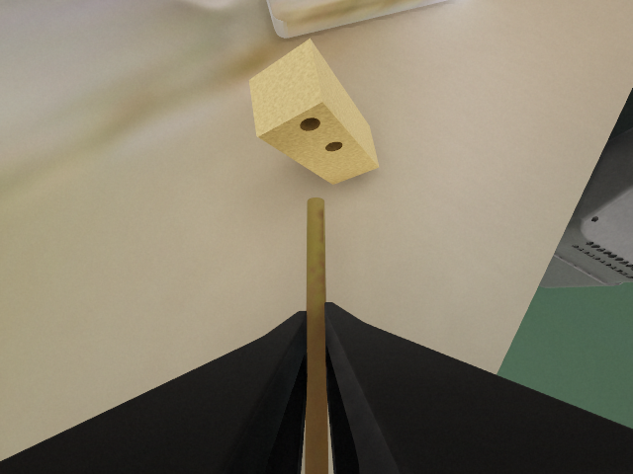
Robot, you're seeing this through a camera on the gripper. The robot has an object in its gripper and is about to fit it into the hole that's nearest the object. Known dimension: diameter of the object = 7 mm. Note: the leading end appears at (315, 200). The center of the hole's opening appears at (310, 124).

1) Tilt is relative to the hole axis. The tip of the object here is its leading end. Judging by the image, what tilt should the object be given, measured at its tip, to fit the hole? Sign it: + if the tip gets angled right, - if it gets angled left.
-9°
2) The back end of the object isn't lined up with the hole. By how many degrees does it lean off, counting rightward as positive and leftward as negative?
-9°
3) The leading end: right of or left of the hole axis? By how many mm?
Left, 3 mm
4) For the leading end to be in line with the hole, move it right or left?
Right
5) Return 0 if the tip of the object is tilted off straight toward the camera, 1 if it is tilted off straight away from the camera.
1
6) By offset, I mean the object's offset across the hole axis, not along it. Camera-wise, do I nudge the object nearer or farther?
nearer
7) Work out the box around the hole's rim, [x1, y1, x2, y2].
[299, 117, 320, 131]
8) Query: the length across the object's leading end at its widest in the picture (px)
18 px
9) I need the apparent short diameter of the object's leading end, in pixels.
8 px
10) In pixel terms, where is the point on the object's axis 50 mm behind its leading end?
(316, 337)
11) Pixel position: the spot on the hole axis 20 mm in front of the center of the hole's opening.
(318, 170)
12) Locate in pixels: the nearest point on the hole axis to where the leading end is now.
(323, 194)
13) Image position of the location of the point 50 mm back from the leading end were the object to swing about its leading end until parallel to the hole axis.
(339, 333)
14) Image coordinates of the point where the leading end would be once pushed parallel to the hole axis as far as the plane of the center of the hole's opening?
(303, 133)
